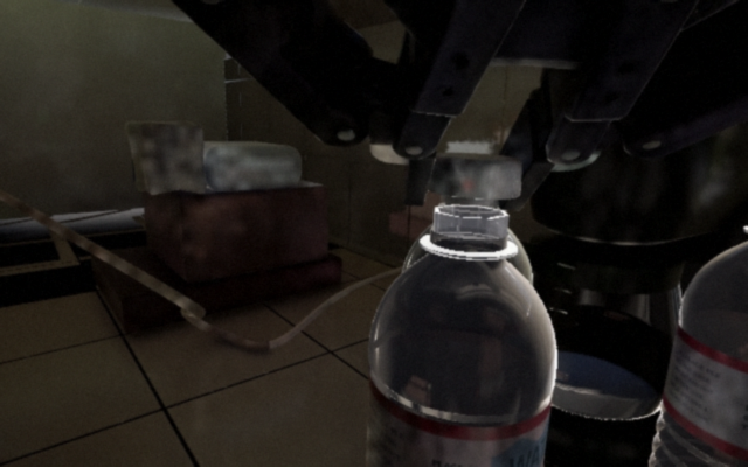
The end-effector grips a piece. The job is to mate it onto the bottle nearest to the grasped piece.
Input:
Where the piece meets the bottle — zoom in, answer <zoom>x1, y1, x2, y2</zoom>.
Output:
<zoom>420, 130, 580, 290</zoom>
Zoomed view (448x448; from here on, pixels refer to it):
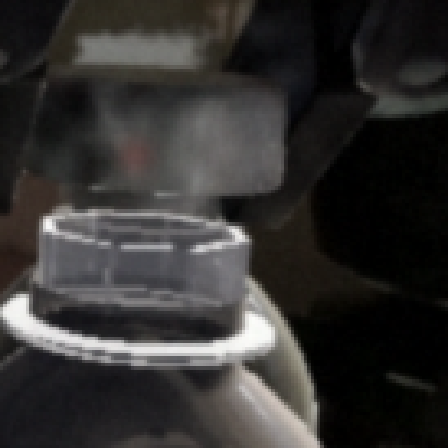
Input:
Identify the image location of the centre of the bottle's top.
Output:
(142, 228)
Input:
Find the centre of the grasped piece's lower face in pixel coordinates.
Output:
(145, 174)
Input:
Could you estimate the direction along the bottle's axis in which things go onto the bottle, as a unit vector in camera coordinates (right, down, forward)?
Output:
[-0.03, 0.97, 0.24]
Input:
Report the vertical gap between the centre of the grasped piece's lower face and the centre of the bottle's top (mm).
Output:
6 mm
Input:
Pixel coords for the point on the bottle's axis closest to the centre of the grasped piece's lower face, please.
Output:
(146, 174)
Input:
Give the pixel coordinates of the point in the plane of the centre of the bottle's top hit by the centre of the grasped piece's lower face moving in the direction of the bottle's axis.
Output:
(141, 228)
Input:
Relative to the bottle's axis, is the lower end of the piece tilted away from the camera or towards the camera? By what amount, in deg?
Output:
0 degrees
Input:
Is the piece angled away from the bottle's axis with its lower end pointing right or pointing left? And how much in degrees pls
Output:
Left, 1 degree
